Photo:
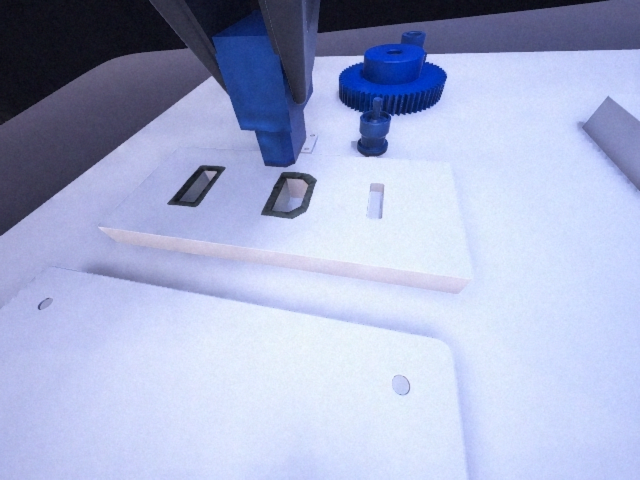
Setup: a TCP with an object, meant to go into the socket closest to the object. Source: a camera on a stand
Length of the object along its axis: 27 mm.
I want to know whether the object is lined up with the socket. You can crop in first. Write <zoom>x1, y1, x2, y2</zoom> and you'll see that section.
<zoom>170, 0, 460, 290</zoom>
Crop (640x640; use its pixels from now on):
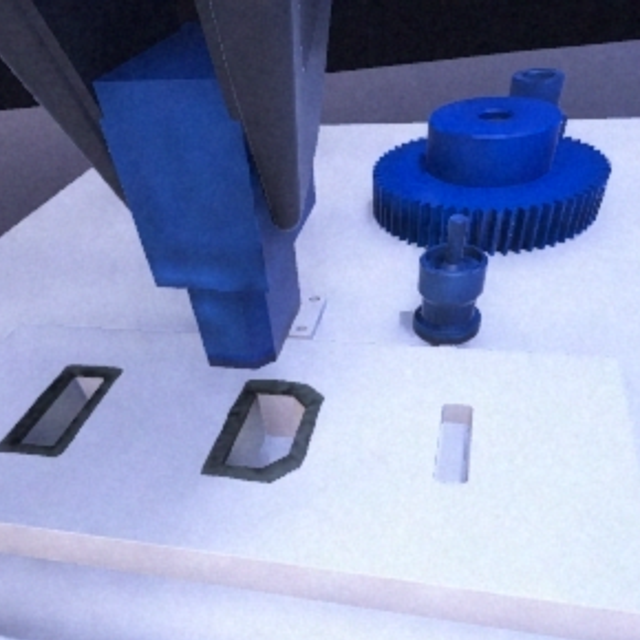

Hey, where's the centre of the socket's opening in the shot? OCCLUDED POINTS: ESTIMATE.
(268, 426)

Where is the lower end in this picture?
(260, 329)

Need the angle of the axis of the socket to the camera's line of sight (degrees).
50.2

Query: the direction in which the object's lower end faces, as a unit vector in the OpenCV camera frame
[0.06, 0.60, 0.80]

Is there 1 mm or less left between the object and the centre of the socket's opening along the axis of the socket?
No

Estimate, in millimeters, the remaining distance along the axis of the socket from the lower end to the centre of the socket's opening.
17.9 mm

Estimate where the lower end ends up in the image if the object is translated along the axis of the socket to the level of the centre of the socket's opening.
(280, 434)

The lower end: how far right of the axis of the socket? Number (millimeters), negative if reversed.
+1.7

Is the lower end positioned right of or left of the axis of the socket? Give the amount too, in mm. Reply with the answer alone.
1.7 mm right

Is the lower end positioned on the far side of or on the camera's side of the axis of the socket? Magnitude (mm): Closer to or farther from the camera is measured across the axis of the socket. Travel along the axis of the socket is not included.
2.5 mm to the camera's side

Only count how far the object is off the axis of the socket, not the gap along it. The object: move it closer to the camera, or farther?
Farther
